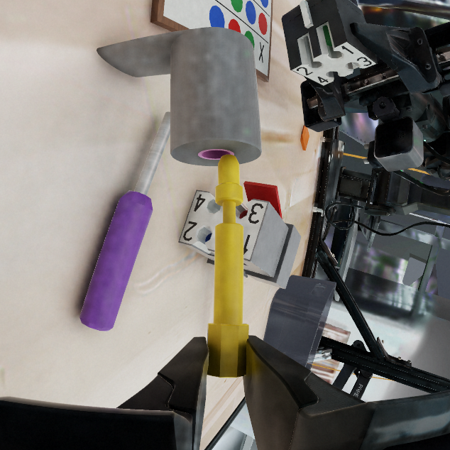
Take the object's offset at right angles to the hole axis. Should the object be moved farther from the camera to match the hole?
Yes
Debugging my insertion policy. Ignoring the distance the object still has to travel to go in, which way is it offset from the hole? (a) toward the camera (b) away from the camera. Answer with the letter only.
a
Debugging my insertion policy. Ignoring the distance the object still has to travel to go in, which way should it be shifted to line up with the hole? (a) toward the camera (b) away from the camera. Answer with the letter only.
b
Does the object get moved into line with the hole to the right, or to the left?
left
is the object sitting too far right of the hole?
yes
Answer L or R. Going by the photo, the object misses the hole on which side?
R
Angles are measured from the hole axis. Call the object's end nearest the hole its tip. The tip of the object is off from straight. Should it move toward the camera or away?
toward
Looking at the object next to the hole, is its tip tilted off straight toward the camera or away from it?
Its tip is tilted off away from the camera.
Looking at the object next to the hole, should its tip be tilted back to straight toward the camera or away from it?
Its tip should be tilted back toward the camera.
